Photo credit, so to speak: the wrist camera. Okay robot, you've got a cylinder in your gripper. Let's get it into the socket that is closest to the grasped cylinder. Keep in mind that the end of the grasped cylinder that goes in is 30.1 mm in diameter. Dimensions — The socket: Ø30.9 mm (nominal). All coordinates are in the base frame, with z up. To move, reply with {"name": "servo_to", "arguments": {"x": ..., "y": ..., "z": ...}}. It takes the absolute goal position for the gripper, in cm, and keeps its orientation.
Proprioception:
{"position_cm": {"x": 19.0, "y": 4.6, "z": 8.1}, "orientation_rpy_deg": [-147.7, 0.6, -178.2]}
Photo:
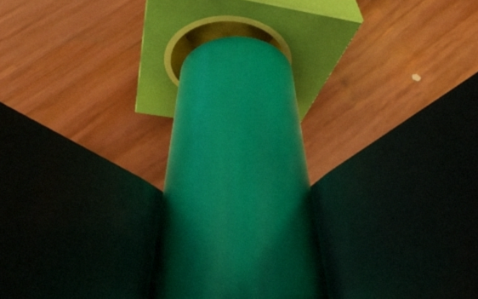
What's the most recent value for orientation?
[-147.7, 0.6, -178.2]
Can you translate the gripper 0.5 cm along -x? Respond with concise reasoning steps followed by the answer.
Now at {"x": 19.0, "y": 4.6, "z": 8.1}
Move by {"x": -0.5, "y": 0.0, "z": 0.0}
x: 19.0 - 0.5 = 18.5
y: 4.6 + 0.0 = 4.6
z: 8.1 + 0.0 = 8.1
Final answer: {"name": "servo_to", "arguments": {"x": 18.5, "y": 4.6, "z": 8.1}}
